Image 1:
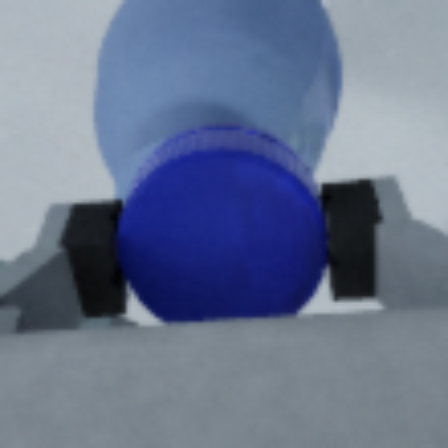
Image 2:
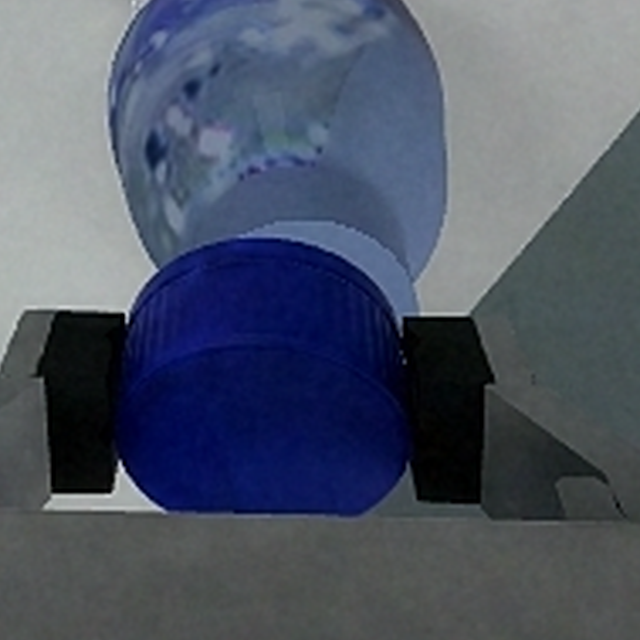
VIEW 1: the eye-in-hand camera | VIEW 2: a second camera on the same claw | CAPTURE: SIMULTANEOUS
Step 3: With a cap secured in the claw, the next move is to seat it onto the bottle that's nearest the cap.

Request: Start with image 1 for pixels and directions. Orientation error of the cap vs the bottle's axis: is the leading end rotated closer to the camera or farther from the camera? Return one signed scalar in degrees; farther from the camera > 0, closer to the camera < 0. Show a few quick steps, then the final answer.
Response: If it were straight, the cap would be seen about 32° from end-on
It's seen about 22° from end-on
Its back end leans 32 - 22 = 10° closer to the camera, so its leading end points farther from the camera
Final answer: 10
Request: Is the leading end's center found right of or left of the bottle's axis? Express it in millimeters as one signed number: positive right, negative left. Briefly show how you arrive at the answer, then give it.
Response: Leading end at (223, 215), bottle at (193, 207)
Gap along the axis ≈ 4.3 mm
Pushed straight on, it lands at (225, 204)
Its miss has a component of 31.1 px right
Scale that way ≈ 4.65 px/mm
Offset = 31.1 / 4.65 = 6.7 mm
Final answer: 6.7
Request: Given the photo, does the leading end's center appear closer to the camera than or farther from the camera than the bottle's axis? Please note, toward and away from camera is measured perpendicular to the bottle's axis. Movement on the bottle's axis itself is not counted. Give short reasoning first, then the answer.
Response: Image 1: leading end at (223, 215), bottle at (193, 207)
Image 2: leading end at (262, 340), bottle at (307, 318)
Let g be the gap along the axis, d the offset away from image 1's camera, and s the offset to the right in image 1
s ≈ 6.7 mm
In image 1 it looks 0.3 mm out along the axis: 0.53 g + 0.84 d - 0.03 s = 0.3
In image 2 it looks 2.2 mm out along the axis: 0.6 g - 0.75 d - 0.29 s = 2.2
Solving: g = 4.3 mm, d = -2.1 mm
Final answer: closer
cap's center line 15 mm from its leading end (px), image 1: (221, 244)
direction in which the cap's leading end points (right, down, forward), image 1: [0.08, -0.30, 0.95]
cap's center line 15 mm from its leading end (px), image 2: (263, 430)
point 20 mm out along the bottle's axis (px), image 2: (321, 415)
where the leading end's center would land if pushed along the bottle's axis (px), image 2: (260, 322)
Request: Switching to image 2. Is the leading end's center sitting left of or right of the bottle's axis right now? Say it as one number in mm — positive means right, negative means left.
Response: -7.0
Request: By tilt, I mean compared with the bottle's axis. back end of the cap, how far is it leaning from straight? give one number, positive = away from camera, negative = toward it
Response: +10°
